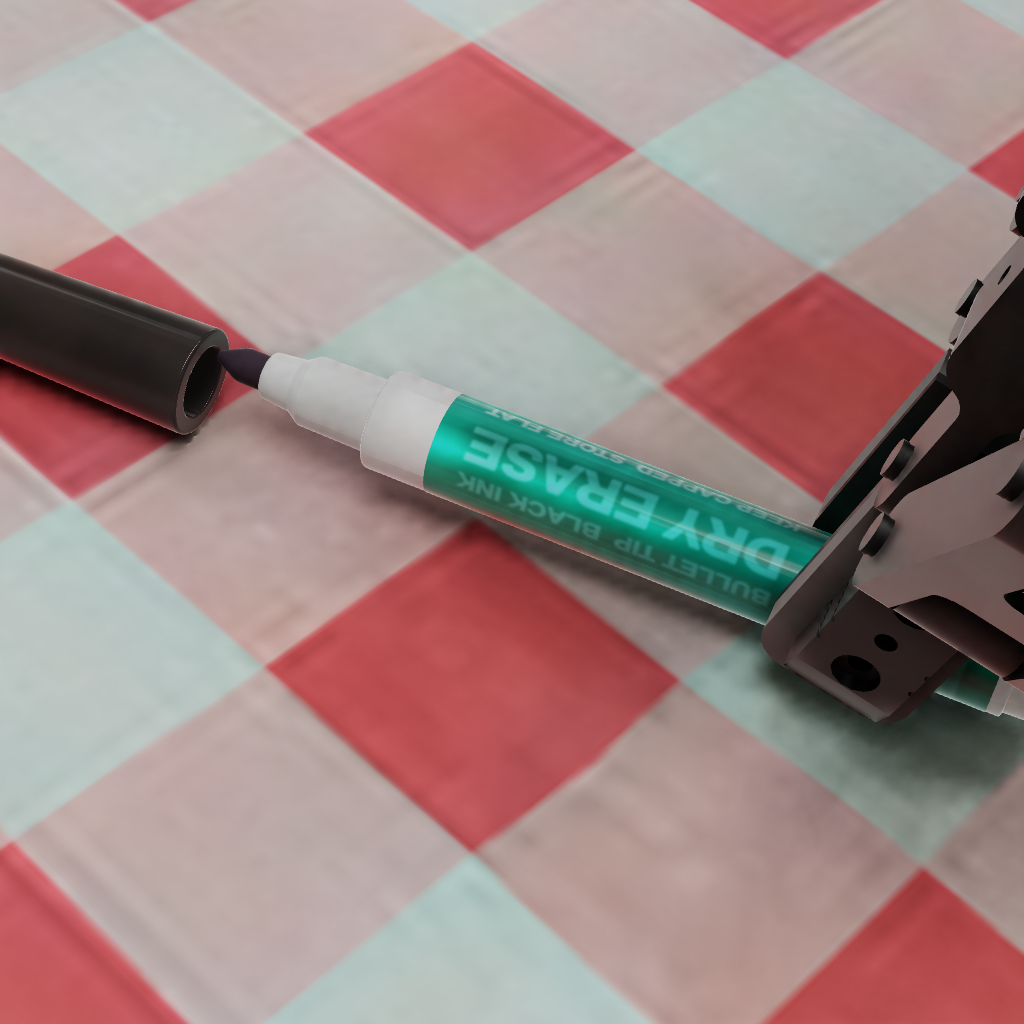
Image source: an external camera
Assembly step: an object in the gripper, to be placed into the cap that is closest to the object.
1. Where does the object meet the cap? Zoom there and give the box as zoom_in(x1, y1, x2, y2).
zoom_in(100, 200, 380, 480)
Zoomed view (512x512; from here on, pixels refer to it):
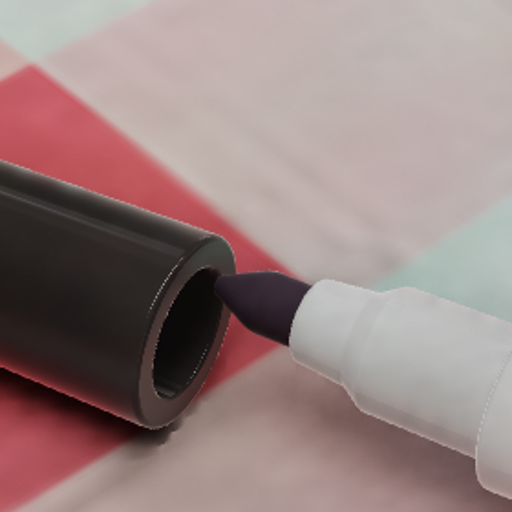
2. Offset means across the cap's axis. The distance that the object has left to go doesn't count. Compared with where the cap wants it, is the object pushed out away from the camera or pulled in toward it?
Pulled in
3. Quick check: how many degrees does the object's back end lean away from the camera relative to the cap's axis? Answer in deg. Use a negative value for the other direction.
+1
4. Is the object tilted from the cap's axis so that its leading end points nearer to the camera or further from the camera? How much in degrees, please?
nearer, 1 degree
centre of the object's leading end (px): (216, 283)
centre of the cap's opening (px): (188, 333)
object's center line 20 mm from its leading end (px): (443, 371)
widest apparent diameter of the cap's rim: 137 px
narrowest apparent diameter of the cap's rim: 51 px
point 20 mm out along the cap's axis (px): (411, 419)
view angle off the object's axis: 69 degrees
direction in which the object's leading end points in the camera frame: [-0.91, -0.36, 0.21]
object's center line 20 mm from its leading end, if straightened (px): (443, 370)
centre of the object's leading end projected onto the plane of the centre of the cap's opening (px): (195, 275)
